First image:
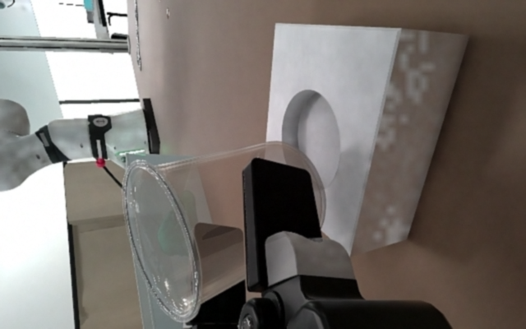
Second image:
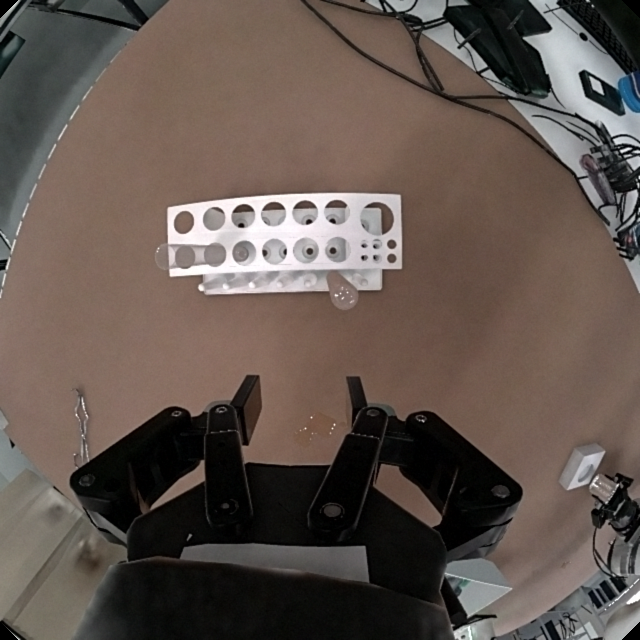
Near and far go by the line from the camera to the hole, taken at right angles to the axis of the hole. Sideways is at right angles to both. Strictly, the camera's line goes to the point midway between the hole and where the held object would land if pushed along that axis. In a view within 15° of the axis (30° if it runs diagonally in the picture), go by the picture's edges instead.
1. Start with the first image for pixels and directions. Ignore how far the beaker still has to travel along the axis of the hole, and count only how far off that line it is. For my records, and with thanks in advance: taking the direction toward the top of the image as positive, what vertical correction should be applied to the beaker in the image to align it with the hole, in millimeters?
+21.1 mm

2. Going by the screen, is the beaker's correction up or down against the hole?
The correction is up on the screen.

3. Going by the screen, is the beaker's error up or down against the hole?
The error is down on the screen.

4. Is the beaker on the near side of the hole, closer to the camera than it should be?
Yes

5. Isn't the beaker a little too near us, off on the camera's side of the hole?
Yes

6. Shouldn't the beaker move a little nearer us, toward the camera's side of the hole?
No

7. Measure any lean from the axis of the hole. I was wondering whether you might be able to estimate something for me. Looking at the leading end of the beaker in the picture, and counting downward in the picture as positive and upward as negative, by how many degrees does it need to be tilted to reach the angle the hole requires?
+6°

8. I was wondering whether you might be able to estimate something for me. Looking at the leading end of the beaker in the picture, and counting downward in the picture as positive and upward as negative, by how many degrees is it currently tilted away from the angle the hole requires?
-6°

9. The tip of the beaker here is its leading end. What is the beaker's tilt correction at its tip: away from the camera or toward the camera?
The tip needs 15° toward the camera.
